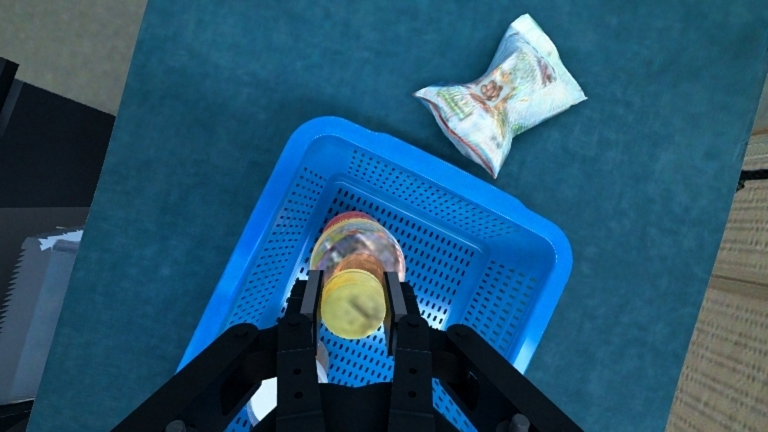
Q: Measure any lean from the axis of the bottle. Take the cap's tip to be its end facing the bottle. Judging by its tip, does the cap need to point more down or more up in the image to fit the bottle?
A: down
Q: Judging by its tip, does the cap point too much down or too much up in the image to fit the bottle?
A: up
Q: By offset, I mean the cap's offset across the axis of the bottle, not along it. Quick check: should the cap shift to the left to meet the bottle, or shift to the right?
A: It should shift to the right.
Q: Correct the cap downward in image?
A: No
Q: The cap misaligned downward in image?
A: Yes
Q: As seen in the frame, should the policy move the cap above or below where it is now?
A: Above
